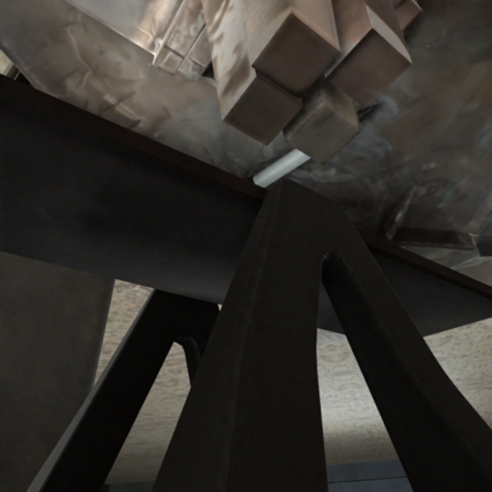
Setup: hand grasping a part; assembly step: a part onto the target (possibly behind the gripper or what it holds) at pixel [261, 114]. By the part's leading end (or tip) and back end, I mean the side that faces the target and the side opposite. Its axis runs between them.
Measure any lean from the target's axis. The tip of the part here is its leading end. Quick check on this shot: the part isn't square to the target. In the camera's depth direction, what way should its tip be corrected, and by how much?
Away from the camera, 8°

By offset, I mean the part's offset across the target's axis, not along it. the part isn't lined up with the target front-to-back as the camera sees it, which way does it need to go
forward, toward the camera

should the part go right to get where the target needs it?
yes

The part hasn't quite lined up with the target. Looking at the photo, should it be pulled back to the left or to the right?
It should be pulled back to the right.

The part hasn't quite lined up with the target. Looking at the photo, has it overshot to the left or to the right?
It has overshot to the left.
